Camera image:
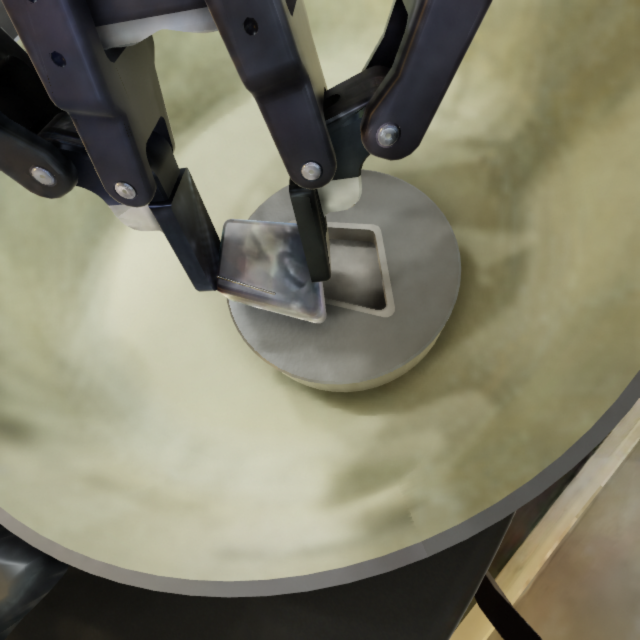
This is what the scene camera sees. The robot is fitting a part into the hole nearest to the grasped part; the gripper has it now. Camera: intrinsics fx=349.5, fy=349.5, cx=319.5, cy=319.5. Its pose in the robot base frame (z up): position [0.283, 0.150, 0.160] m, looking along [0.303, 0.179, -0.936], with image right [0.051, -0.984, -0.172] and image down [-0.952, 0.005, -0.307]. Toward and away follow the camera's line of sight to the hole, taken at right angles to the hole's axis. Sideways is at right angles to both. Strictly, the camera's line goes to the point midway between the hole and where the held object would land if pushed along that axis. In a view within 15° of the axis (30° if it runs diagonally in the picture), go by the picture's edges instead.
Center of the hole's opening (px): (336, 265)
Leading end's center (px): (279, 278)
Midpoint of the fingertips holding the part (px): (267, 268)
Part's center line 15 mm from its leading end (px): (268, 263)
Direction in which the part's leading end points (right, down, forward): [0.16, 0.24, 0.96]
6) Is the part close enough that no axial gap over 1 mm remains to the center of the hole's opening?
No
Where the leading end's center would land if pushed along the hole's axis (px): (283, 283)
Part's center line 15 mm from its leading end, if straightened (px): (268, 260)
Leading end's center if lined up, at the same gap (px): (334, 259)
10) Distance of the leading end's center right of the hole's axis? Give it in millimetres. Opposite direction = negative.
-23.1
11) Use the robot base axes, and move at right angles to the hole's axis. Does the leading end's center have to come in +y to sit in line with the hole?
No
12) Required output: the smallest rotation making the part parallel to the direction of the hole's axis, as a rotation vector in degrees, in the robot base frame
[-1, 4, 0]
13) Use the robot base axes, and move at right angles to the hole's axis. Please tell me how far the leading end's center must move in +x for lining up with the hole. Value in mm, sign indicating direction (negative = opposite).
7.5
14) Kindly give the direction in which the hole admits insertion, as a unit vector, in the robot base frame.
[0.00, 0.00, -1.00]
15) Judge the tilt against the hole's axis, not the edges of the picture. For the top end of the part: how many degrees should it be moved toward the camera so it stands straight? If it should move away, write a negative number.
-4°
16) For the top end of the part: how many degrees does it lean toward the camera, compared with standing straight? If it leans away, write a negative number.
+4°
